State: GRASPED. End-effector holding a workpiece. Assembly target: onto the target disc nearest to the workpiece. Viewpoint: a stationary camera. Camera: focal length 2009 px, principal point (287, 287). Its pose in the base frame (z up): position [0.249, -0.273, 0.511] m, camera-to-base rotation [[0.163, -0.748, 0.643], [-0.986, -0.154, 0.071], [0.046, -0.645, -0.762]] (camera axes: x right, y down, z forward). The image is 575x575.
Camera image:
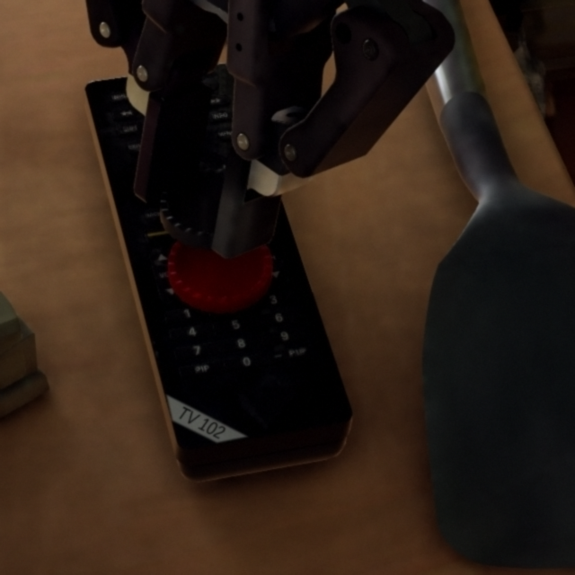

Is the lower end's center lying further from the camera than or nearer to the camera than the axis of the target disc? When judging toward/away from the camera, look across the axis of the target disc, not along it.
further

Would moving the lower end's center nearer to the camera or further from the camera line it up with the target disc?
nearer

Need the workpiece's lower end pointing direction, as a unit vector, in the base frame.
[-0.12, -0.03, -0.99]

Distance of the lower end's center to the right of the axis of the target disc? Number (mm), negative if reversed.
-2.8

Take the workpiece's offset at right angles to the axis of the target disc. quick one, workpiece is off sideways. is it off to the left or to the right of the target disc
to the left

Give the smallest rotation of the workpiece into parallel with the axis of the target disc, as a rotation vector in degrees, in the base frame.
[2, -7, 0]

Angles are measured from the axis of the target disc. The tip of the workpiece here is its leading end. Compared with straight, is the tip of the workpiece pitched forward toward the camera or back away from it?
The tip is pitched forward toward the camera.

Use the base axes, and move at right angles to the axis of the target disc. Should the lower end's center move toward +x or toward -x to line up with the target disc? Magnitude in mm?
8.1 mm -x

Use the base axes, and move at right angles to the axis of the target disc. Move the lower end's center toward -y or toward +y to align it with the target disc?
-y

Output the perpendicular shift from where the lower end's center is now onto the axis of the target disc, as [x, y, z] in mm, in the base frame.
[-8.1, -4.2, 0.0]

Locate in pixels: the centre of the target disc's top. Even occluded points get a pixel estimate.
(220, 261)

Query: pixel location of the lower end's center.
(212, 216)

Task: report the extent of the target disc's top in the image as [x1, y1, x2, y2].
[168, 222, 272, 301]

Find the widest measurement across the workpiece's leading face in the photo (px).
105

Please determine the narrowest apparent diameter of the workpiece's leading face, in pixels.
69

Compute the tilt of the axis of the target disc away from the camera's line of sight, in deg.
41.0

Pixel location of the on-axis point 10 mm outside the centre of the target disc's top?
(221, 240)

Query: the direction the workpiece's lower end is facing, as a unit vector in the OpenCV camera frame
[-0.03, 0.73, 0.68]

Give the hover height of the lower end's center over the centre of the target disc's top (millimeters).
11.4

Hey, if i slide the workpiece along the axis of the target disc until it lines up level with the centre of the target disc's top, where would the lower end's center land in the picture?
(212, 240)

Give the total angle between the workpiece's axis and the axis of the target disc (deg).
7.0
